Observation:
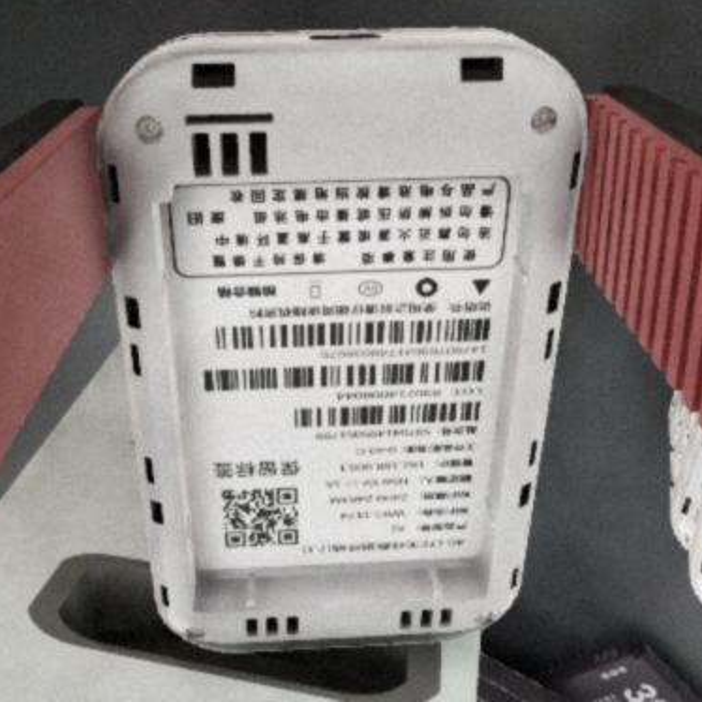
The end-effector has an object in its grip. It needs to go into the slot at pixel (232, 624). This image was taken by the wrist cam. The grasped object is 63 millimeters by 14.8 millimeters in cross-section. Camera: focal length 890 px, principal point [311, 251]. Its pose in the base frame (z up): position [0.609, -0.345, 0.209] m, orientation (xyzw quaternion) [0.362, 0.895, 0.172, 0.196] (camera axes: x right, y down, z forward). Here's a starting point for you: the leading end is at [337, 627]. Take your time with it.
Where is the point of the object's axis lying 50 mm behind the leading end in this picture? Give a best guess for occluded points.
[339, 411]

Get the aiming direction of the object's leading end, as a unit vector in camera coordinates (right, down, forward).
[0.01, 0.88, 0.48]

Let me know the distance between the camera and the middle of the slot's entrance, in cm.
18.1 cm

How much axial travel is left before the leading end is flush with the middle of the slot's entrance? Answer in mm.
2.9 mm

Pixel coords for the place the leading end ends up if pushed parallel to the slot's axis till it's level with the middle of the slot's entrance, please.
[336, 638]

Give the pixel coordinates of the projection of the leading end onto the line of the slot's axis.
[232, 614]

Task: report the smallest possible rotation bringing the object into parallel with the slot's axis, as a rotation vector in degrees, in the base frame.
[1, -1, 0]

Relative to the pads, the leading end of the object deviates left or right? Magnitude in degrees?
Left, 1°

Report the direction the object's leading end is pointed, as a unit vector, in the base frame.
[0.73, 0.68, -0.02]

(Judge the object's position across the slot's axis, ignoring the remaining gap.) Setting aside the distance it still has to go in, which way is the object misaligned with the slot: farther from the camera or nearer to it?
Nearer

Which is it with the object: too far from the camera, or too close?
Too close to the camera, 3.6 mm.

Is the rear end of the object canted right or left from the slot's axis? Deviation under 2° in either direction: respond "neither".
neither

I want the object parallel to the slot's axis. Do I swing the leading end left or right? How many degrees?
Left, 1°

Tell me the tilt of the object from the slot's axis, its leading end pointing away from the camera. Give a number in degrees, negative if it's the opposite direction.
1

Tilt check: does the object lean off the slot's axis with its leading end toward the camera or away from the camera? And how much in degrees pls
Away, 1°

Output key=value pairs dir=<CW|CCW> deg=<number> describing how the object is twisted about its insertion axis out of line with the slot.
dir=CCW deg=16

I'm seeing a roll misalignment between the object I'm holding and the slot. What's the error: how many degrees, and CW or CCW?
16° CCW

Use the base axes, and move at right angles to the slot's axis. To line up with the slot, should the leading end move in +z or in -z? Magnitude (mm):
+z, 1.6 mm

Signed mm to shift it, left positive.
19.3 mm

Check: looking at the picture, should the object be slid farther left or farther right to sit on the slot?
Farther left
